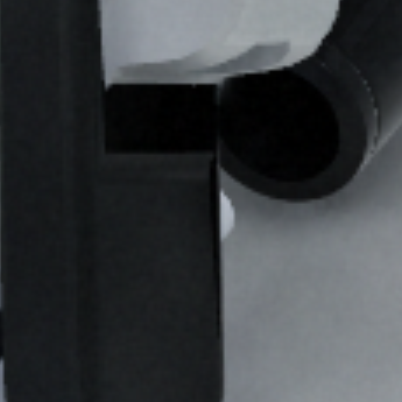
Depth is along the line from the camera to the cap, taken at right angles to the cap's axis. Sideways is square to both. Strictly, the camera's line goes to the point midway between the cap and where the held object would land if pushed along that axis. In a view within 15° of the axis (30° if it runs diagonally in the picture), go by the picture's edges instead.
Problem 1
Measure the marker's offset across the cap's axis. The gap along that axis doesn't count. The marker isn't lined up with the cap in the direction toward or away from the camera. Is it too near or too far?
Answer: Too far
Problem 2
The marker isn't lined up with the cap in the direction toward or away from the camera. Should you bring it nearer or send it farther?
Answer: Nearer
